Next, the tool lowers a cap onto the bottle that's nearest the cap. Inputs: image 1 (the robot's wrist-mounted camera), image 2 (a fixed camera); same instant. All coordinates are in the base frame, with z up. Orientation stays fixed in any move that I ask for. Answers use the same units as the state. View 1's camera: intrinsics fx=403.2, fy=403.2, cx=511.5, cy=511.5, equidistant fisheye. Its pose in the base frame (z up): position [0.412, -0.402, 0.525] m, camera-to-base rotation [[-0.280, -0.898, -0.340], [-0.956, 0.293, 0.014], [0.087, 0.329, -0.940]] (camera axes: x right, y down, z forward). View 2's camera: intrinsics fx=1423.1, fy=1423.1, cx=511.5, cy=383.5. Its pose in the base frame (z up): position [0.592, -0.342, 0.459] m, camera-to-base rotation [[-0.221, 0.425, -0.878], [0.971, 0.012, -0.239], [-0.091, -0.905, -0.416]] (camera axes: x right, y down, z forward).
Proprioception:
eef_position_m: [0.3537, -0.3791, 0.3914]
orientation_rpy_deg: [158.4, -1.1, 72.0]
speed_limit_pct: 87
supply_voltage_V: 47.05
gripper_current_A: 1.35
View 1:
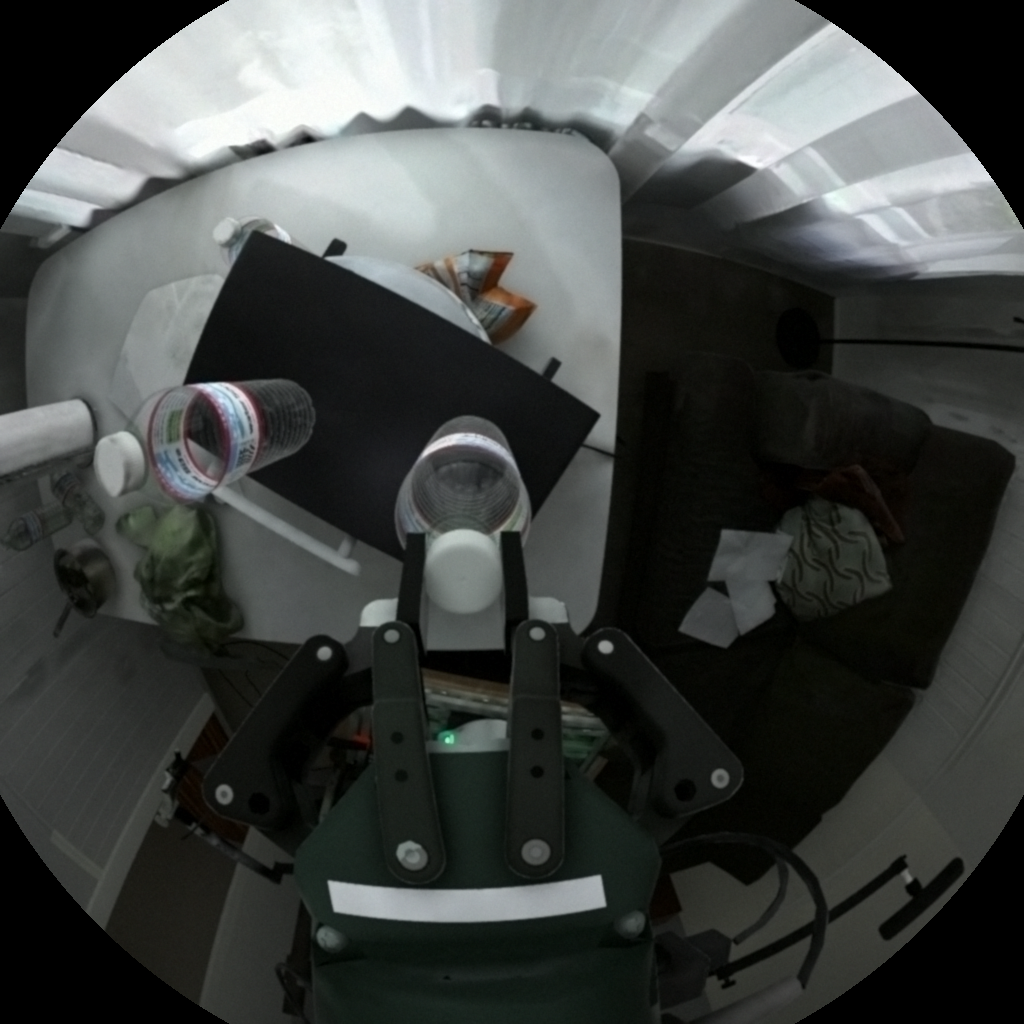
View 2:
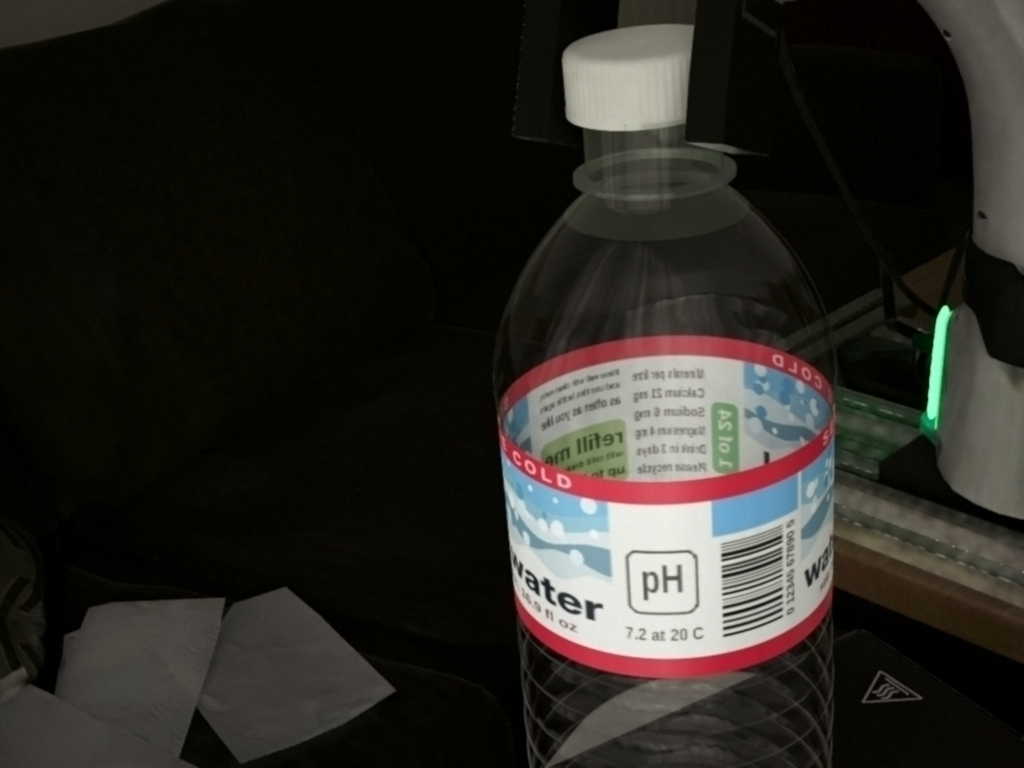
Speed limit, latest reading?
87%

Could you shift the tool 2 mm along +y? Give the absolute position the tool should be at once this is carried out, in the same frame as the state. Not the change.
[0.3537, -0.3771, 0.3914]

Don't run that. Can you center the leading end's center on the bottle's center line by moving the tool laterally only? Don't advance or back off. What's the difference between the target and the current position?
[0.0022, 0.0013, 0.0000]
